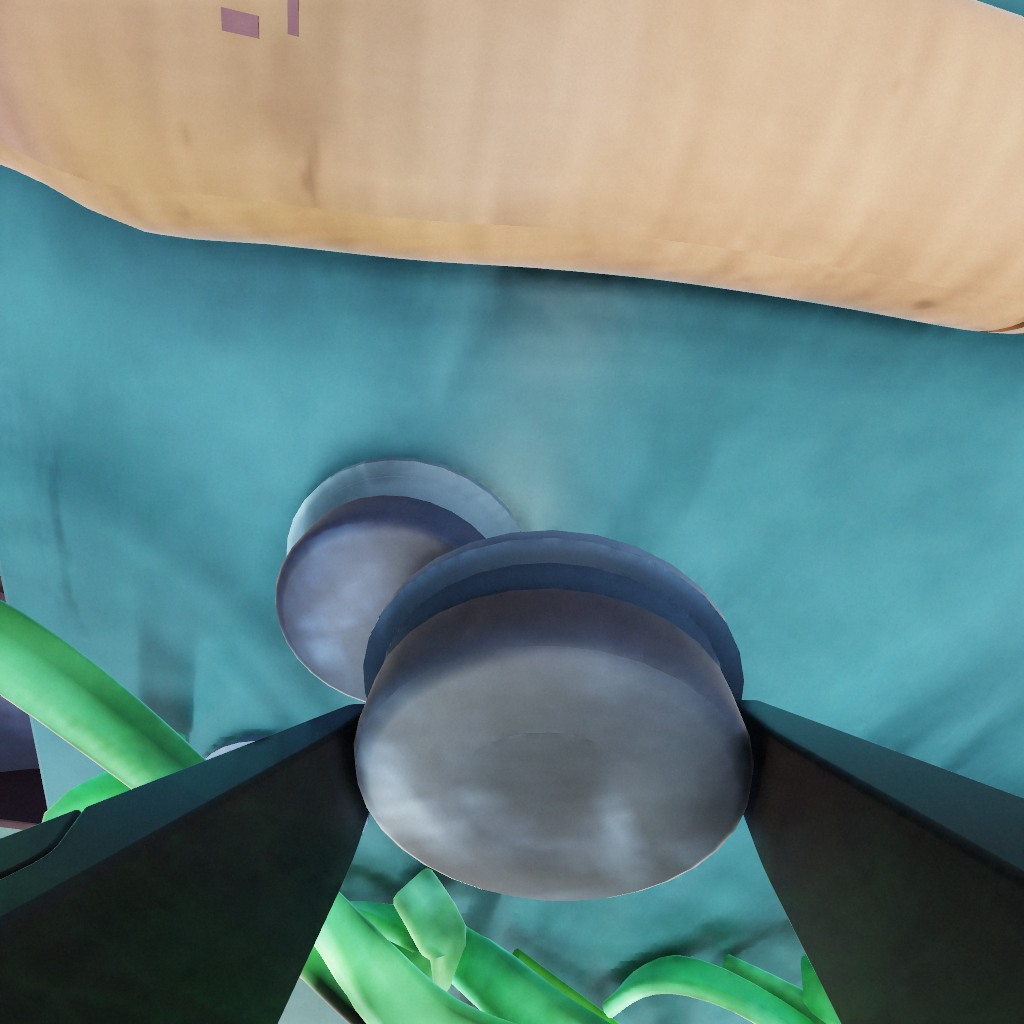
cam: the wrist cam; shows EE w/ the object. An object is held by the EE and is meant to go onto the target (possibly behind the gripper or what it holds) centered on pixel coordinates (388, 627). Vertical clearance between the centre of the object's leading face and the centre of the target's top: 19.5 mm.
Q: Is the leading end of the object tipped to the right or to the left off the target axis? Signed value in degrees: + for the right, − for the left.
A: 1
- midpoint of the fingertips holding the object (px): [559, 723]
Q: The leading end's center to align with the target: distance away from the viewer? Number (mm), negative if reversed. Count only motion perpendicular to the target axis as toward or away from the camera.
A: 11.5
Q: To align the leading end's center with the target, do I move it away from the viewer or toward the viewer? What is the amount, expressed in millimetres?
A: 11.5 mm away
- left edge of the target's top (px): [272, 604]
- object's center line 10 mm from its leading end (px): [548, 741]
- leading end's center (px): [548, 685]
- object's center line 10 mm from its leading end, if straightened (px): [549, 739]
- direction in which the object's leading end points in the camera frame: [0.07, -0.46, 0.89]
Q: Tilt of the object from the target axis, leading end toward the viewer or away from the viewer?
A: toward
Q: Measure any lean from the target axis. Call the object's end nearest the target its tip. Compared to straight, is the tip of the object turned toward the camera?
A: Yes
